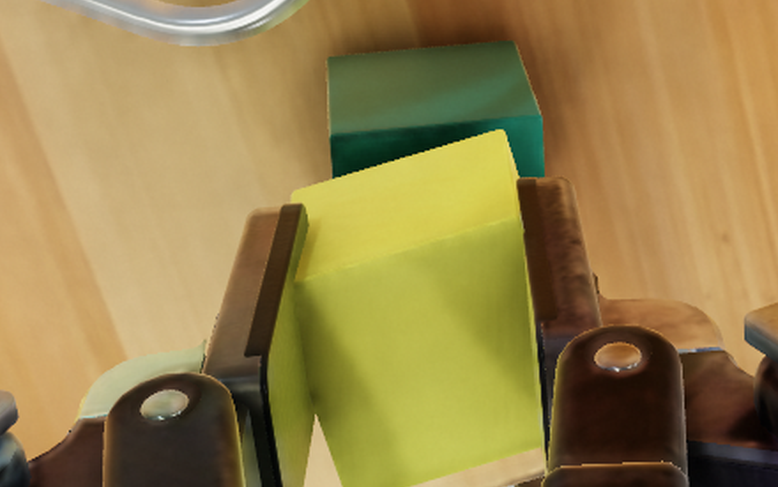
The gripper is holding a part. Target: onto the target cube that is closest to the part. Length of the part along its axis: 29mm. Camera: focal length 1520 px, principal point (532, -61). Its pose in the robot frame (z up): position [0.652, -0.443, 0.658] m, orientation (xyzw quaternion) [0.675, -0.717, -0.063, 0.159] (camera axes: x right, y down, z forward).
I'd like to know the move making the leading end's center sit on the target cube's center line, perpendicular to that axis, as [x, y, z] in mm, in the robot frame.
[-0.6, -2.7, 0.0]

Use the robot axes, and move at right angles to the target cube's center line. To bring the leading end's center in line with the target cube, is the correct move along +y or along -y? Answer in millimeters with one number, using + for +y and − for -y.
-3

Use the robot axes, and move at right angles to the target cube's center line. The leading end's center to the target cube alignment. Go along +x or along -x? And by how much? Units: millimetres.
-x, 1 mm

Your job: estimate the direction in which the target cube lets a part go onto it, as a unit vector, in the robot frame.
[0.00, 0.00, -1.00]

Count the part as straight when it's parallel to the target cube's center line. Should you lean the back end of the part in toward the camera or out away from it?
away

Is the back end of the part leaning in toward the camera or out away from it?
toward

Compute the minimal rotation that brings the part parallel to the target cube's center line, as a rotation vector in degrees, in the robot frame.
[4, -5, 0]

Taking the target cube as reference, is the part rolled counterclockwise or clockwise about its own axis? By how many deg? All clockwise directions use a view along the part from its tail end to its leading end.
counterclockwise, 13°

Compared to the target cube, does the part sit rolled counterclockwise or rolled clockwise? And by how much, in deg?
counterclockwise, 13°

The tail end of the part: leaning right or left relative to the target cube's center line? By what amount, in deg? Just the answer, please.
left, 3°

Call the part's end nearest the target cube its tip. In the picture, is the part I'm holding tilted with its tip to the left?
No

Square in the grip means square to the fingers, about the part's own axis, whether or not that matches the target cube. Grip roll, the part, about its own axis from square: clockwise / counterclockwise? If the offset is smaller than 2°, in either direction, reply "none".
counterclockwise

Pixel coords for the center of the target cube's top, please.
(442, 221)

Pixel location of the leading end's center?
(429, 255)

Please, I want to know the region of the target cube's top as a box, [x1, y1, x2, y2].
[327, 114, 551, 325]

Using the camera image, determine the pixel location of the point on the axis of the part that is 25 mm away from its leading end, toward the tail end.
(431, 346)

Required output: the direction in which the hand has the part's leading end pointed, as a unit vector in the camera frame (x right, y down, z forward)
[-0.08, -0.22, 0.97]

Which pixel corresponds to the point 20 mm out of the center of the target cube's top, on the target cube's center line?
(456, 297)

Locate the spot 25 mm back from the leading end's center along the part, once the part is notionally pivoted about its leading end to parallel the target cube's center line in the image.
(445, 362)

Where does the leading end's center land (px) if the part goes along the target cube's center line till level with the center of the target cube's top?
(423, 219)
